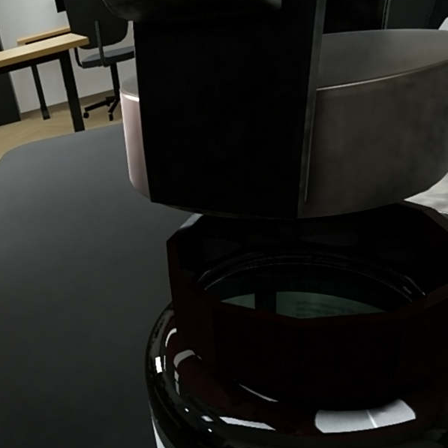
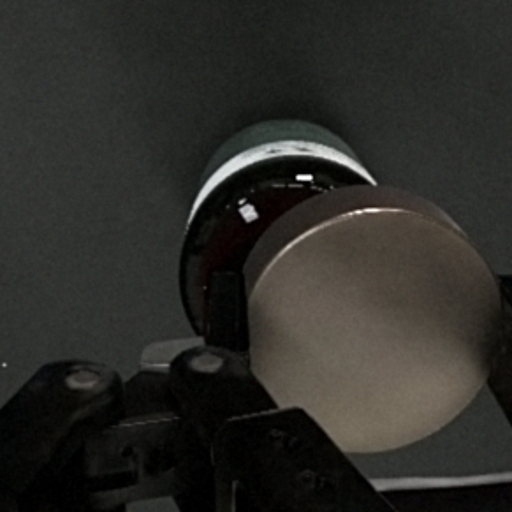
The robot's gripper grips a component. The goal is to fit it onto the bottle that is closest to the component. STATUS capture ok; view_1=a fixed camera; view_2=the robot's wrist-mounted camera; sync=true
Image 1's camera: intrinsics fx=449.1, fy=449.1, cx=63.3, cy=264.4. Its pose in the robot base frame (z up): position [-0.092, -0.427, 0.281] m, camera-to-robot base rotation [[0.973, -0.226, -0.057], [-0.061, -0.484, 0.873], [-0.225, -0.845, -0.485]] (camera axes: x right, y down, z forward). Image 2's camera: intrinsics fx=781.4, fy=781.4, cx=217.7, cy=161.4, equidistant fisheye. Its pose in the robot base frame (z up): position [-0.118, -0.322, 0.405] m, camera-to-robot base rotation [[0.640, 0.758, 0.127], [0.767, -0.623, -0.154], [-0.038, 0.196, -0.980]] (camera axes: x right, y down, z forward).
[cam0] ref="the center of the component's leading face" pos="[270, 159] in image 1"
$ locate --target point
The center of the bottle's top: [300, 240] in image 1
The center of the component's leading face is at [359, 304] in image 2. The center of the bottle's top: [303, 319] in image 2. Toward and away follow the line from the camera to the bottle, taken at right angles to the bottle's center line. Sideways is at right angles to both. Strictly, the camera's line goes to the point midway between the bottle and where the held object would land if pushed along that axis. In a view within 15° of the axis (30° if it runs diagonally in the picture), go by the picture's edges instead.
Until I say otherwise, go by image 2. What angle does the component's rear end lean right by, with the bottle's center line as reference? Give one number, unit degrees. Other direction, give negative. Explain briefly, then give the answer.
Leading end at [359, 304]
10 mm back along its center line: [367, 324]
If it were straight, that would be at [366, 322]
The difference has a component of 1.0 px right
At about 4.84 px/mm, that's 1.0 / 4.84 = 0.2 mm
Its rear end leans asin(0.2 / 10) = 1° that way, so its leading end points left
So: +1

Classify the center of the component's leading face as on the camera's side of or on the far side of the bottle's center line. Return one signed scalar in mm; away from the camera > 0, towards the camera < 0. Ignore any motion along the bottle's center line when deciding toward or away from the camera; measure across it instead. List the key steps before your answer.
Image 2: leading end at [359, 304], bottle at [303, 319]
Image 1: leading end at [270, 159], bottle at [300, 240]
Let g be the gap along the axis, d the offset away from image 2's camera, and s the offset to the right in image 2
s ≈ 13.1 mm
In image 2 it looks -1.1 mm out along the axis: 0.39 g + 0.92 d - 0.08 s = -1.1
In image 1 it looks 15.9 mm out along the axis: 0.87 g + 0.04 d + 0.49 s = 15.9
Solving: g = 11.1 mm, d = -4.8 mm
So: -4.8

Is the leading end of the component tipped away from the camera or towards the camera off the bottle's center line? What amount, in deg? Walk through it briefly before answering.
If it were straight, the component would be seen about 23° from end-on
It's seen about 26° from end-on
Its rear end leans 26 - 23 = 3° away from the camera, so its leading end points towards the camera
So: 3 deg towards

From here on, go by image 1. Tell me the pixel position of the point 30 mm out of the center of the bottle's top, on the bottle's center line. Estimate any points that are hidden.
[306, 63]

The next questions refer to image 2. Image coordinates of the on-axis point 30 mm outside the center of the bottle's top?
[313, 377]

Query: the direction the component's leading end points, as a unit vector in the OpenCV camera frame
[0.00, -0.23, 0.97]

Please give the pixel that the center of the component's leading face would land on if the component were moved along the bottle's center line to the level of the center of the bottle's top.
[353, 287]

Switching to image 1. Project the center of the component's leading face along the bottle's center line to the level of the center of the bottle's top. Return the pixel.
[270, 210]
